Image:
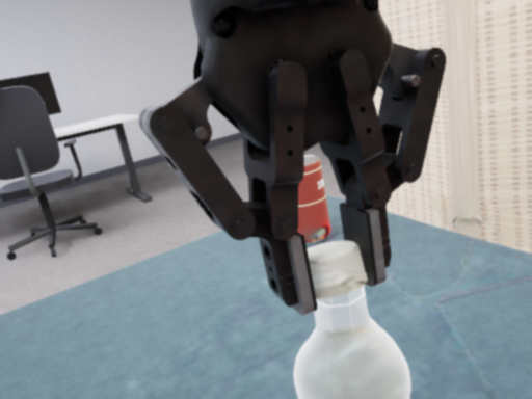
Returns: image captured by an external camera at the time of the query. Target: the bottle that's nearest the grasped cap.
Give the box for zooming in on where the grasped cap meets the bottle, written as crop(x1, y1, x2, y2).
crop(270, 230, 380, 340)
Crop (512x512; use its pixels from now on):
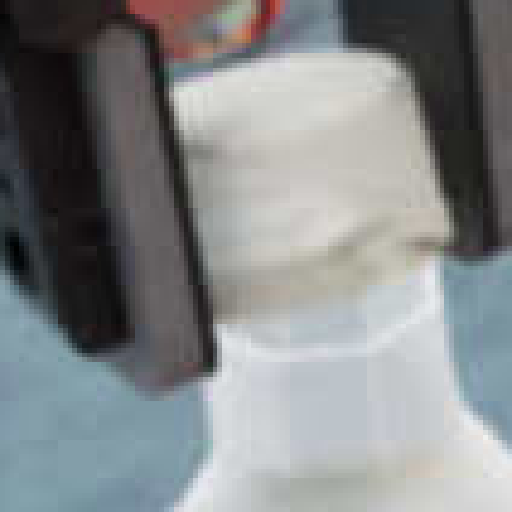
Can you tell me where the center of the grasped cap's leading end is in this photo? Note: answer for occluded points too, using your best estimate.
(294, 256)
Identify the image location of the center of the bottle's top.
(315, 292)
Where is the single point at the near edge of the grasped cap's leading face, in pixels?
(301, 312)
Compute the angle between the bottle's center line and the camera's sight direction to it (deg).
60
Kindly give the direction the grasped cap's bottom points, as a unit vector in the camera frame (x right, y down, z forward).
[0.25, 0.96, 0.12]
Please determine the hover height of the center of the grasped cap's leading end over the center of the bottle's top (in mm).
2.9
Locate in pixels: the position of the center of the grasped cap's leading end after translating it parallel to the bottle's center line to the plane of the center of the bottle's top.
(299, 282)
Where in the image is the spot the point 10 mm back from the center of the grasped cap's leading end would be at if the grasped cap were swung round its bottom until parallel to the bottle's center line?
(280, 167)
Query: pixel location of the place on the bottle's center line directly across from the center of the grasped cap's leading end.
(311, 267)
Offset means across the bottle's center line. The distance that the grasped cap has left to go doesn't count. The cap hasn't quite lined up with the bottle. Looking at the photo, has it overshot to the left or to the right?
It has overshot to the left.
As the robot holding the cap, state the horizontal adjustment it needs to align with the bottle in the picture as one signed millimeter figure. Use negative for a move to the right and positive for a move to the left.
-1.5 mm
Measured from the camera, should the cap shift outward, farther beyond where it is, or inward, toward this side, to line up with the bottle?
Inward
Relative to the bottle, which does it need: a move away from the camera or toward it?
toward
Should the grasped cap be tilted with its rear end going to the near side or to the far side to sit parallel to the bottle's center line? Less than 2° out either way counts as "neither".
near side
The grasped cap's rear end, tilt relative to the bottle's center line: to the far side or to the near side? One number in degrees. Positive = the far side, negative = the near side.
10
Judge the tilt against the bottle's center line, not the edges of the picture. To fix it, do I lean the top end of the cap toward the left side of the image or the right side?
Right side
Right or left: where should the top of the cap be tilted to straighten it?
right
